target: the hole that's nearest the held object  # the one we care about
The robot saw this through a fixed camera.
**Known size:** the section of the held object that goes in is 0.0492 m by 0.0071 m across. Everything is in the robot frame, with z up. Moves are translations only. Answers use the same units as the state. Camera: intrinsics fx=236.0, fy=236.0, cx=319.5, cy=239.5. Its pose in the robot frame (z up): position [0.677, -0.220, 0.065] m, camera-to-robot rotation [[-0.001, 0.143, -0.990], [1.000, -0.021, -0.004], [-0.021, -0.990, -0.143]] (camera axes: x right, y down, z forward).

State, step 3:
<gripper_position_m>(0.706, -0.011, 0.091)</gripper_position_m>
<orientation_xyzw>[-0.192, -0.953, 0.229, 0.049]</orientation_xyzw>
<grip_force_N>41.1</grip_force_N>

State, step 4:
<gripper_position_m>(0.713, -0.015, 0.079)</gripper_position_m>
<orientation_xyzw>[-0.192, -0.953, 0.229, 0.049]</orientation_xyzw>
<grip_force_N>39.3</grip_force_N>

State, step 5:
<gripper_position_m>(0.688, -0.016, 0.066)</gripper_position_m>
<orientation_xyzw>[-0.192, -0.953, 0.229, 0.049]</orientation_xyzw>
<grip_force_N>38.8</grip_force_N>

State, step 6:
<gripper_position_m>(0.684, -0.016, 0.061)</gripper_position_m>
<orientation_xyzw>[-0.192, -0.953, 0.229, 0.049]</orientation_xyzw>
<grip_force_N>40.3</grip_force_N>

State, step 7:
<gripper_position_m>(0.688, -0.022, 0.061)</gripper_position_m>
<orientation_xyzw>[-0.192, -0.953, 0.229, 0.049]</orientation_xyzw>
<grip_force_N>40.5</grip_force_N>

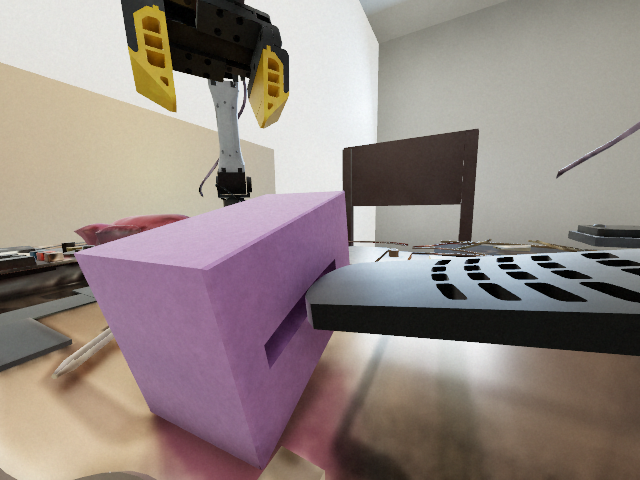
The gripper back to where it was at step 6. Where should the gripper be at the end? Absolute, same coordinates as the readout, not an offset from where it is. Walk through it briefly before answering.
Now at (0.688, -0.022, 0.061)
Move by (-0.004, 0.006, 0.000)
x: 0.688 - 0.004 = 0.684
y: -0.022 + 0.006 = -0.016
z: 0.061 + 0.000 = 0.061
Final answer: (0.684, -0.016, 0.061)

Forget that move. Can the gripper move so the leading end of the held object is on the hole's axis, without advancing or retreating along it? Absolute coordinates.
(0.692, -0.024, 0.058)

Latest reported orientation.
[-0.192, -0.953, 0.229, 0.049]
